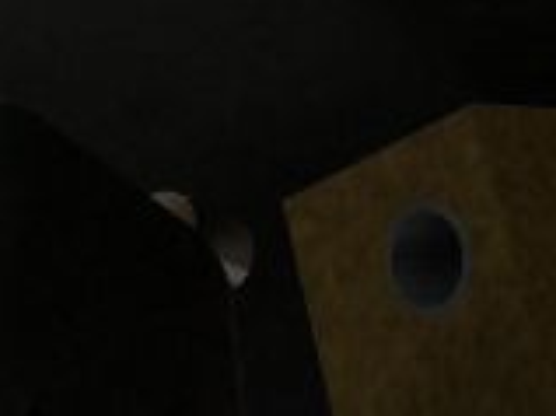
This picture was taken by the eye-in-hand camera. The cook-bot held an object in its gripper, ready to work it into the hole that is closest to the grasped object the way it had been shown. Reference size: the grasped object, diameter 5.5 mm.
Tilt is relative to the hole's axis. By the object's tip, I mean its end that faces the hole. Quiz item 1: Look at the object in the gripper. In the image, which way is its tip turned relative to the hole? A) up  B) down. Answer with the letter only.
B

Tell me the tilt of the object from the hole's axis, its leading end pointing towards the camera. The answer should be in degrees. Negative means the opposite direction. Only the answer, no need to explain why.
-14

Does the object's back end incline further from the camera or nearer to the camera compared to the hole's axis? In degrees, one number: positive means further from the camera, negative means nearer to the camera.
-14

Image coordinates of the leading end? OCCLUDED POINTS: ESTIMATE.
[221, 257]

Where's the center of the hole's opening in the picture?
[426, 258]

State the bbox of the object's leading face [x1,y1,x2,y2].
[187, 216, 256, 297]

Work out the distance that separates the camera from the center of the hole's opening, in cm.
14.9 cm

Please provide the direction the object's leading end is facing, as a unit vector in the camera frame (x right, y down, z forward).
[0.54, 0.34, 0.77]

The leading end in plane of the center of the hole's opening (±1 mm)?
No

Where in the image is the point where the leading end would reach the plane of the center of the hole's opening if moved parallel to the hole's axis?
[429, 254]
